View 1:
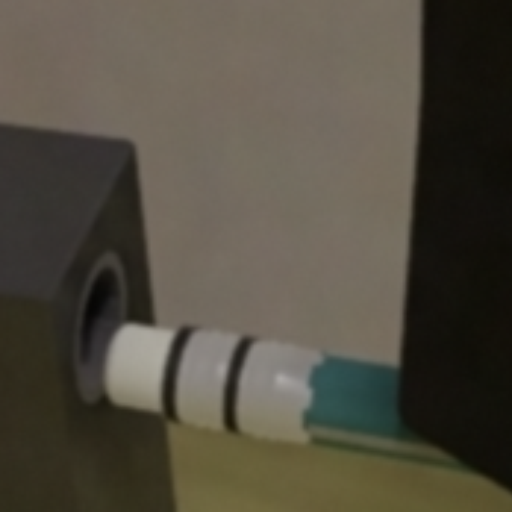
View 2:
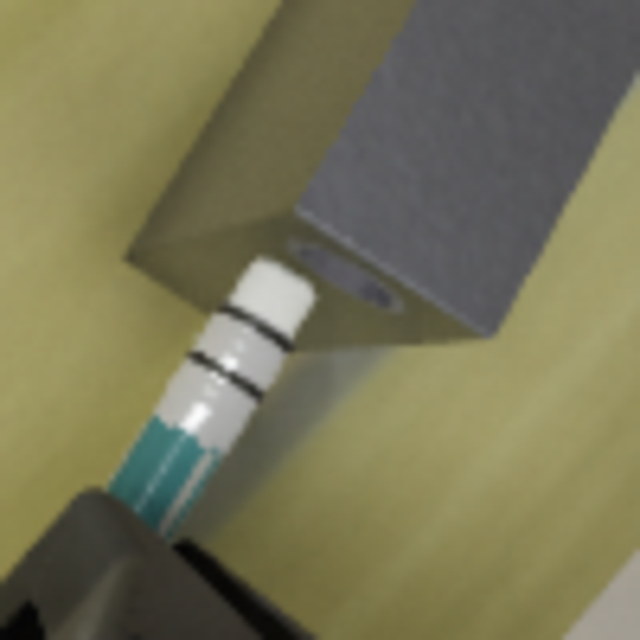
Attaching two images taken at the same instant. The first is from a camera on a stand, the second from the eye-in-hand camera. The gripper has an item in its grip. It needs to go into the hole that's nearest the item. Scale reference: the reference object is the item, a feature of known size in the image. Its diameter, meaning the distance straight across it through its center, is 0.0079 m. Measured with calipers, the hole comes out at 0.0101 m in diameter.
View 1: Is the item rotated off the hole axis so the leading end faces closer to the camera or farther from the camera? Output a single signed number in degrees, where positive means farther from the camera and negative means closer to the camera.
-2

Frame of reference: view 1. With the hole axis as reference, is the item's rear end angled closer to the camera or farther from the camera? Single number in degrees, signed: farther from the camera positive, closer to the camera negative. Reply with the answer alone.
+2

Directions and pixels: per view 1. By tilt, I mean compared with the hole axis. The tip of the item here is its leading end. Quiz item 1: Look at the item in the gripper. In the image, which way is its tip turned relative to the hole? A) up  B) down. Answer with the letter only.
A

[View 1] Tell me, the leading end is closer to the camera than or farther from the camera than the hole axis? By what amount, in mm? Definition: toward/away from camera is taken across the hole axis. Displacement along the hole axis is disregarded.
Closer, 4.3 mm

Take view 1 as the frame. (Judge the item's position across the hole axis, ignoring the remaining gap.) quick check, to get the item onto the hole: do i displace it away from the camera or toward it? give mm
away from the camera, 4.3 mm
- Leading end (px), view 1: (115, 362)
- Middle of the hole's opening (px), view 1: (100, 327)
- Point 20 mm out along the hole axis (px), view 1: (333, 360)
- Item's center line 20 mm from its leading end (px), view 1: (351, 404)
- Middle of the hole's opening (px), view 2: (345, 276)
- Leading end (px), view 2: (287, 274)
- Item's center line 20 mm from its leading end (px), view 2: (171, 462)
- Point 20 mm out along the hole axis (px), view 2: (234, 462)
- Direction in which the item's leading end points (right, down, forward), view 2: [0.53, -0.81, 0.26]
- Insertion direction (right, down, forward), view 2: [0.52, -0.80, 0.30]
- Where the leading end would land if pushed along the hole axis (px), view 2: (304, 247)
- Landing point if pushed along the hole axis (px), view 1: (80, 357)

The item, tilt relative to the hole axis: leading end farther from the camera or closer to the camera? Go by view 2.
Closer

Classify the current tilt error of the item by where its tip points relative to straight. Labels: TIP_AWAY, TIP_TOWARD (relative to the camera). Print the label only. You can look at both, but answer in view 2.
TIP_TOWARD

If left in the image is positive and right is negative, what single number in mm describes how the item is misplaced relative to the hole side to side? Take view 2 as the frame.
+4.6 mm

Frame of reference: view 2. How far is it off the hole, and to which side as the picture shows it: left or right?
4.6 mm to the left
